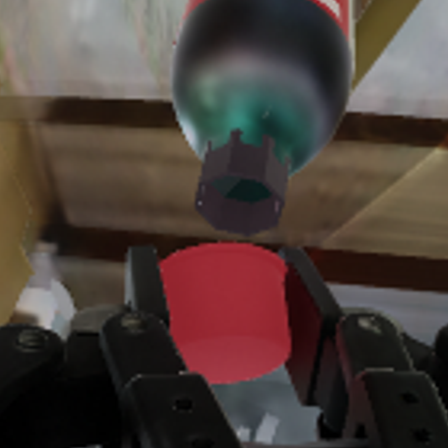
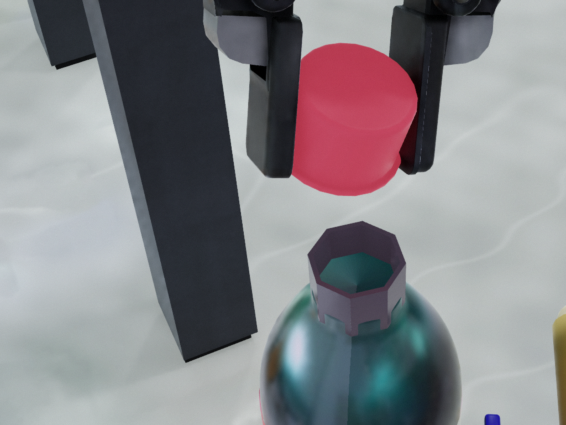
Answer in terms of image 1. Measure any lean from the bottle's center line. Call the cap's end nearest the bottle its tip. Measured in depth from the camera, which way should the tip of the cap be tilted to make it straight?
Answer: Away from the camera
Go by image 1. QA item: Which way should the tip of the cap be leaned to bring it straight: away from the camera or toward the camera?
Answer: The tip should be leaned 7° away from the camera.
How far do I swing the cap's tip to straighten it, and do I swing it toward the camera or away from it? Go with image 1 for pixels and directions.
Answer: 7°, away from the camera
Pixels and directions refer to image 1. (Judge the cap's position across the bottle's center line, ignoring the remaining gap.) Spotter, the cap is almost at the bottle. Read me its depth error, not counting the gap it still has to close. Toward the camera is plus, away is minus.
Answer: +10.0 mm
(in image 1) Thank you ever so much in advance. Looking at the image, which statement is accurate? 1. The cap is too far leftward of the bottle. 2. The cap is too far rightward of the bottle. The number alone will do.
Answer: 1
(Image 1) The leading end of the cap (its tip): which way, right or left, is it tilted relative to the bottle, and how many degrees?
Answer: Left, 14°
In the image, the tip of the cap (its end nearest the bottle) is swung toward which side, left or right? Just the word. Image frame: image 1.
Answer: left
